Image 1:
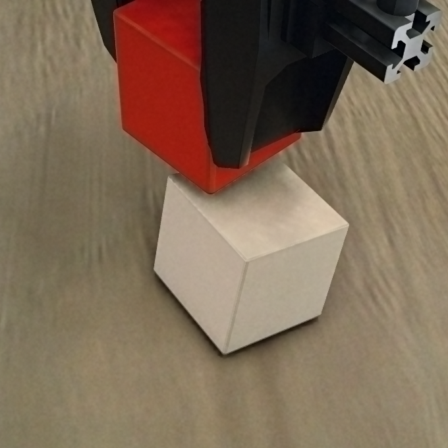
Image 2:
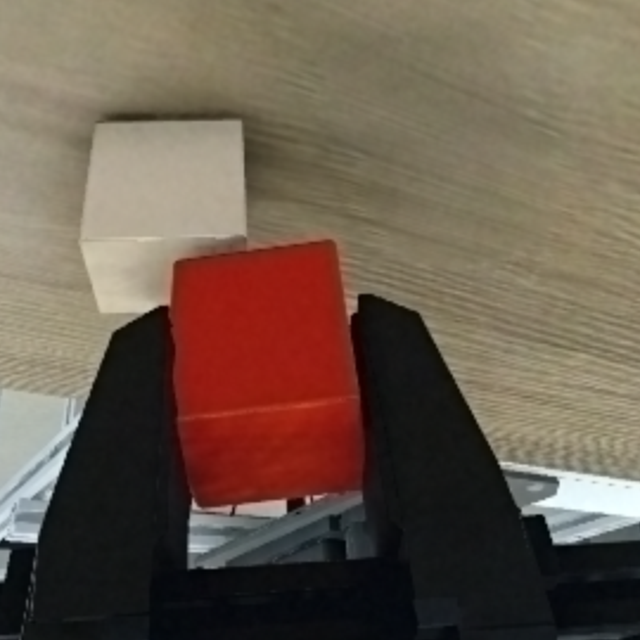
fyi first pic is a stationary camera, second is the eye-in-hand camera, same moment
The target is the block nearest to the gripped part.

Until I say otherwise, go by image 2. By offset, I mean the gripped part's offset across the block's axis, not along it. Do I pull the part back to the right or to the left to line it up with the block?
left
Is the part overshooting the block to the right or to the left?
right
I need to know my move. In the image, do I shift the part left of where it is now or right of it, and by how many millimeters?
Left of it, 18.3 mm
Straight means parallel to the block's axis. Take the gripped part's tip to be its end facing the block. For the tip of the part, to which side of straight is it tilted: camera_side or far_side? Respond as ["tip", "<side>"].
["tip", "far_side"]
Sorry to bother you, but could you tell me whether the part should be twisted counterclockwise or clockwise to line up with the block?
Clockwise
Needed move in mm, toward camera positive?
-1.4 mm
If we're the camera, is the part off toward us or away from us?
toward us
